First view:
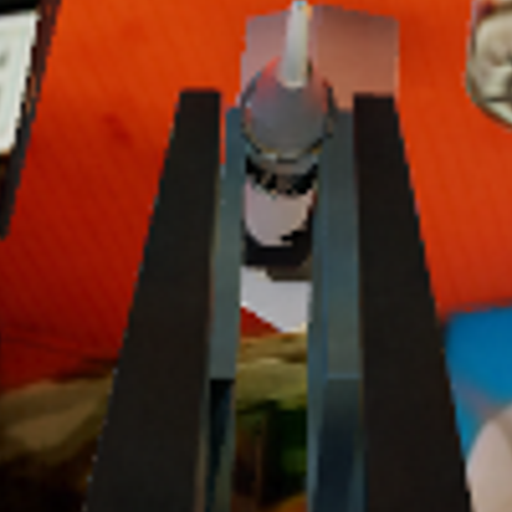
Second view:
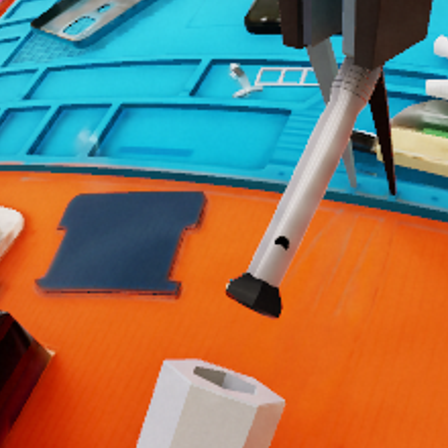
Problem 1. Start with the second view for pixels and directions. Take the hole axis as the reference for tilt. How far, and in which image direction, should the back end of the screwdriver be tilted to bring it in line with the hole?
8° to the left
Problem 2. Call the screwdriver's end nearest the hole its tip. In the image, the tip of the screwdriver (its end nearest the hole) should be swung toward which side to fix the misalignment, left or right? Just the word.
right
